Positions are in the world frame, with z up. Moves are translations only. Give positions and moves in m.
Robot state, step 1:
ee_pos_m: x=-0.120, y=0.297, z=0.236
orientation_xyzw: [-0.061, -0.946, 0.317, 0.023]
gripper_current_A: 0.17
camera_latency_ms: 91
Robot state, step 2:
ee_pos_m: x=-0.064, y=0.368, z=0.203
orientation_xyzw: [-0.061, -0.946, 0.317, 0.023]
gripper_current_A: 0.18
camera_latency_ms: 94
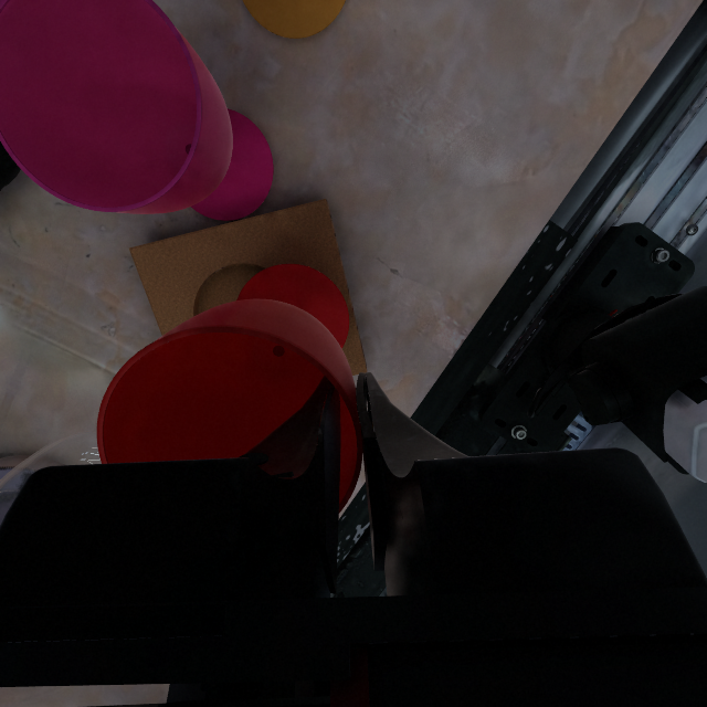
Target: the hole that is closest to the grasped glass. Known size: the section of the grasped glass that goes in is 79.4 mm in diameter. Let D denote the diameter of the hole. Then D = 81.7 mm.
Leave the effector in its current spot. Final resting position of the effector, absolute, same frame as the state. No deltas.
x=-0.064, y=0.368, z=0.203
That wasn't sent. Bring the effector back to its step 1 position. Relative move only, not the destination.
x=-0.056, y=-0.071, z=0.033
